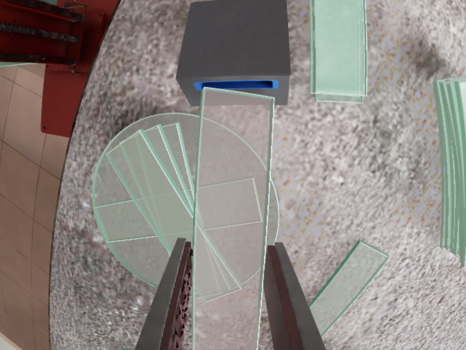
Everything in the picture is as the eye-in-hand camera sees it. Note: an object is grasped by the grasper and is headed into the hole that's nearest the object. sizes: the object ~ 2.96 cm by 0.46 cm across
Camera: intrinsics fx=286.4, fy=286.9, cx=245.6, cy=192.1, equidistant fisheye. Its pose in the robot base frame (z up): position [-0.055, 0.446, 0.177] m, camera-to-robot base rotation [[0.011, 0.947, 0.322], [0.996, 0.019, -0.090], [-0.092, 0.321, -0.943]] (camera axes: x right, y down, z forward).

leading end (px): [239, 92]
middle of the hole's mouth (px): [235, 84]
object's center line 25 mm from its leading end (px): [235, 154]
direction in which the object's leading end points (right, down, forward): [0.06, -1.00, -0.04]
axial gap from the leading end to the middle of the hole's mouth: 5.1 mm
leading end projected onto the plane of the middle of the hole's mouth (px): [239, 82]
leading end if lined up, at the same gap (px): [235, 95]
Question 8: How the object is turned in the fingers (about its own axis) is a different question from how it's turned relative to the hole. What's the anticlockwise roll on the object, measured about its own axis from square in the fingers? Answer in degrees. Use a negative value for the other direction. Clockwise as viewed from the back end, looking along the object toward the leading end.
-15
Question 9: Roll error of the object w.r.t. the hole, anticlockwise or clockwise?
clockwise
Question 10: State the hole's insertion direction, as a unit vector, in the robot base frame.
[-0.86, 0.00, -0.50]
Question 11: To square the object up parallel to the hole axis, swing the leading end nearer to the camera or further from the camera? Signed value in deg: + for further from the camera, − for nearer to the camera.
14
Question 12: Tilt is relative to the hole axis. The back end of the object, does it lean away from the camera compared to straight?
Yes
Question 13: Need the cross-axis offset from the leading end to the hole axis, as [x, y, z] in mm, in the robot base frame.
[0.8, -1.8, -1.4]
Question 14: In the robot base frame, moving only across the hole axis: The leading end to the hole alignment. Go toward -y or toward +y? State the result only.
-y
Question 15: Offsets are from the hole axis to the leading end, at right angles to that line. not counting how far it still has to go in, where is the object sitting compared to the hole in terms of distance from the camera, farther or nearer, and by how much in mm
nearer, 1.9 mm
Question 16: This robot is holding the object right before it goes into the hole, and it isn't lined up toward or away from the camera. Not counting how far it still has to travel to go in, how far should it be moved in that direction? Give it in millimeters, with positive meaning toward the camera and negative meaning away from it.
-1.9 mm
